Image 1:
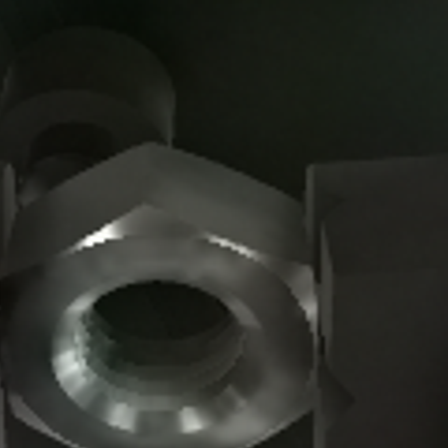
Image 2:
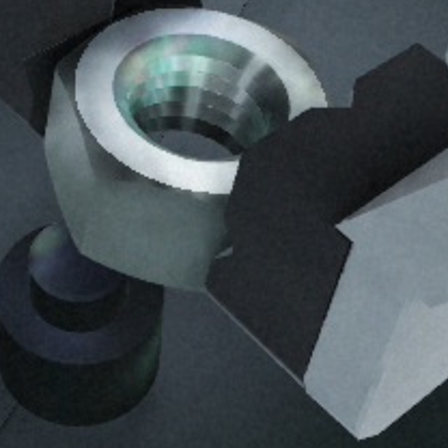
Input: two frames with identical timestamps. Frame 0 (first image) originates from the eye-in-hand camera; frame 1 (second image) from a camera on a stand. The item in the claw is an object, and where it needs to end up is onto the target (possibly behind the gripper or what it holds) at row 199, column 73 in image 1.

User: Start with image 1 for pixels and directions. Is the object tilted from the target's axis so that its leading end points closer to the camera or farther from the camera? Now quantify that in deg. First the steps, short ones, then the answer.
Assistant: Leading end at (162, 272)
10 mm back along its center line: (159, 354)
If it were straight, that would be at (157, 371)
The difference has a component of 15.7 px closer to the camera
At about 11.17 px/mm, that's 15.7 / 11.17 = 1.4 mm
Its tail end leans asin(1.4 / 10) = 8° that way, so its leading end points farther from the camera
So: 8° farther

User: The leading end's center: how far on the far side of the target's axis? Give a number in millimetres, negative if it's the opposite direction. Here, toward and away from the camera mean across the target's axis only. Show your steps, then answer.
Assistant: Image 1: leading end at (162, 272), target at (73, 199)
Image 2: leading end at (179, 189), target at (79, 255)
Let g be the gap along the axis, d the offset away from image 1's camera, and s the offset to the right in image 1
s ≈ 6.7 mm
In image 1 it looks 4.2 mm out along the axis: 0.61 g + 0.79 d - 0.04 s = 4.2
In image 2 it looks 5.0 mm out along the axis: 0.56 g - 0.48 d - 0.67 s = 5.0
Solving: g = 13.1 mm, d = -4.5 mm
So: -4.5

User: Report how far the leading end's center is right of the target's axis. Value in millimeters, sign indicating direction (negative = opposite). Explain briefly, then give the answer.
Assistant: Leading end at (162, 272), target at (73, 199)
Gap along the axis ≈ 13.0 mm
Pushed straight on, it lands at (167, 164)
Its miss has a component of 90.1 px right
Scale that way ≈ 13.48 px/mm
Offset = 90.1 / 13.48 = 6.7 mm
So: +6.7
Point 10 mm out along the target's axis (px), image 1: (61, 281)
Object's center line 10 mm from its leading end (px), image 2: (201, 97)
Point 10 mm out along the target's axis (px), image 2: (80, 182)
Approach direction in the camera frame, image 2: [-0.01, 0.68, 0.74]
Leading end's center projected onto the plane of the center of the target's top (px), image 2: (171, 285)

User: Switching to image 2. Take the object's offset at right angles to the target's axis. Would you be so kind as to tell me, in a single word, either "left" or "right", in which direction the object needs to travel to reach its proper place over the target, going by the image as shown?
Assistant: left

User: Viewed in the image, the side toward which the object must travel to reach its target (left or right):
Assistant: Left
